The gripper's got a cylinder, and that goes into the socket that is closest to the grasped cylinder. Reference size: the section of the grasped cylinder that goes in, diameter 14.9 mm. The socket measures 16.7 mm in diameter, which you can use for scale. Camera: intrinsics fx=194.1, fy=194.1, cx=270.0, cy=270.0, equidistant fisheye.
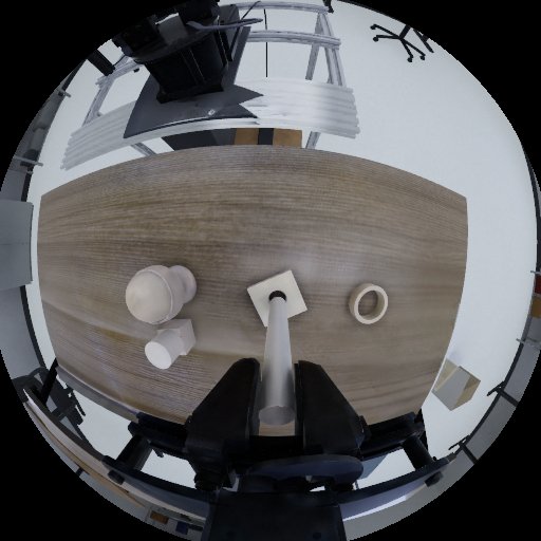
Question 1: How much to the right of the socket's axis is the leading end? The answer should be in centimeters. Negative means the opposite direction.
0.00

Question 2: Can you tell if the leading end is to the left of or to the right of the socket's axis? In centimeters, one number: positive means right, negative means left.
0.00

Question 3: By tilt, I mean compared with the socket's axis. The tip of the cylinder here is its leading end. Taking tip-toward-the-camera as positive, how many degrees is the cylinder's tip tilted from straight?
5 degrees

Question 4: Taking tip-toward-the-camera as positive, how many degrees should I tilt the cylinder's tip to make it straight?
-5 degrees

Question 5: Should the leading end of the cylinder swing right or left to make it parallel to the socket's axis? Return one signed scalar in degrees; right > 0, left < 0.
-1

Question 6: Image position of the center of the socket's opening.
[277, 299]

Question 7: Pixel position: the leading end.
[277, 304]

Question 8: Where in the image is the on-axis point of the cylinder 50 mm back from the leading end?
[278, 331]

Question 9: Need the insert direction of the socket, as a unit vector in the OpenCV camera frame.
[0.02, -0.12, 0.99]

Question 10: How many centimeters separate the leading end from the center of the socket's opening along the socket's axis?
Unclear from this far: roughly 0.00 to 1.60 cm. A closer look would help.

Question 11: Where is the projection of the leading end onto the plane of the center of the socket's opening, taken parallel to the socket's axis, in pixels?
[277, 301]

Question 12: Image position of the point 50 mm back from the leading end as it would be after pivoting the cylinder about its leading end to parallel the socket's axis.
[279, 325]
